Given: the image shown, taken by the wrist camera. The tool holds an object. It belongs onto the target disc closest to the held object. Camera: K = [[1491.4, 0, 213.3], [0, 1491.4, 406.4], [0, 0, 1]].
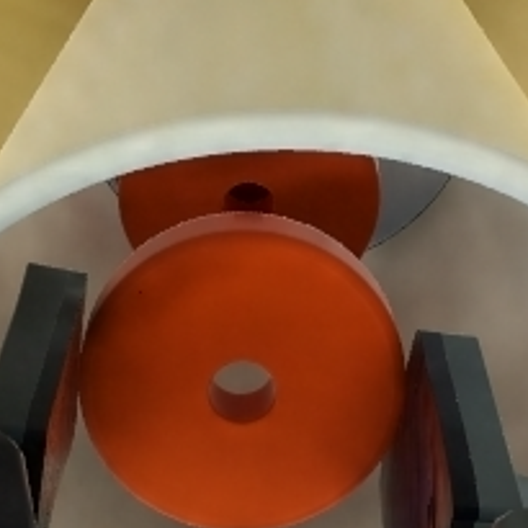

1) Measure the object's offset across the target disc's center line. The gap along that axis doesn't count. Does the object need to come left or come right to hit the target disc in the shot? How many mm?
Right, 1 mm
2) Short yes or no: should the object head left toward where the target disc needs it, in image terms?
No
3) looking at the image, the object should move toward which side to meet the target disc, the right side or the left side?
the right side
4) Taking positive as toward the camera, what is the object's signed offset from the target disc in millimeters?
+2 mm
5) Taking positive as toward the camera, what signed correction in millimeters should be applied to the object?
-2 mm
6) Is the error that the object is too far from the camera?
No
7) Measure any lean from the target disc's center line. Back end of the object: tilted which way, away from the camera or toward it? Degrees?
Toward the camera, 12°
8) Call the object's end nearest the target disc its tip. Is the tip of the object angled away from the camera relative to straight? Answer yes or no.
yes
